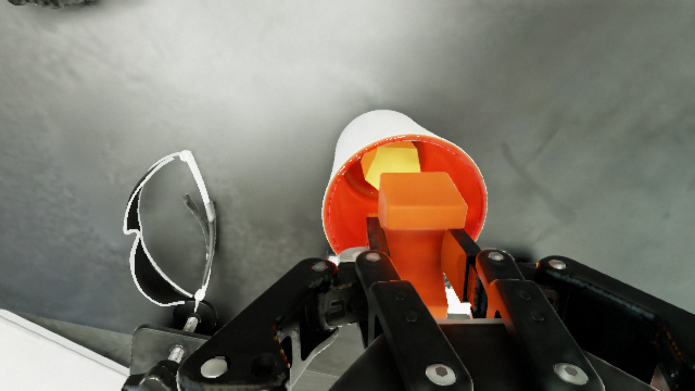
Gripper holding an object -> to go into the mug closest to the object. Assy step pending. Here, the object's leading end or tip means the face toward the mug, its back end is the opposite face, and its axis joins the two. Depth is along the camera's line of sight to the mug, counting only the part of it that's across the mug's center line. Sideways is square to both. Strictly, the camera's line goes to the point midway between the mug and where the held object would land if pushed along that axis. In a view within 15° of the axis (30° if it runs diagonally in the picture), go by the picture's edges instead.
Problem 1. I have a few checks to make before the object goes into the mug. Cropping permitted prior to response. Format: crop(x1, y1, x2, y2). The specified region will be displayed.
crop(240, 10, 510, 280)
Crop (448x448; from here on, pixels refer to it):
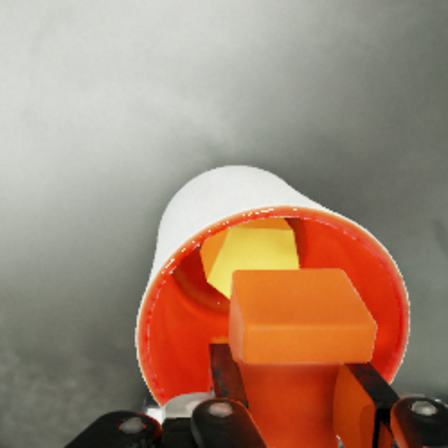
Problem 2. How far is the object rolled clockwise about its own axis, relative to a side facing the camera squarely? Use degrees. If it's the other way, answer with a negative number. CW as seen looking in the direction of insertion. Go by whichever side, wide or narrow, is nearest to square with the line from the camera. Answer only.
+19
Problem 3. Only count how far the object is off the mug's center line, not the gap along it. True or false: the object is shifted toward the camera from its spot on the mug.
True
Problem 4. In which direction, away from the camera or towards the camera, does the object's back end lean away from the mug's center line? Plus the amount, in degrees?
5° away
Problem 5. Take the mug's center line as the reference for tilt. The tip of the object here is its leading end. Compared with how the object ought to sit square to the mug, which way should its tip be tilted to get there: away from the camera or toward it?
Away from the camera
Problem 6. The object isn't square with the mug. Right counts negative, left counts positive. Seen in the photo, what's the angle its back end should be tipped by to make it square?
-3°
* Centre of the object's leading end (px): (278, 363)
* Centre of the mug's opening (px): (274, 341)
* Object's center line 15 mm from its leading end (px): (287, 395)
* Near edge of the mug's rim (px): (228, 226)
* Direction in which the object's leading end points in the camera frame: [-0.03, -0.49, 0.87]
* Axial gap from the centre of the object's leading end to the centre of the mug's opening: 24.9 mm
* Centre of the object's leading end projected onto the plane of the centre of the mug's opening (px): (263, 326)
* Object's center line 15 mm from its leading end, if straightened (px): (288, 391)
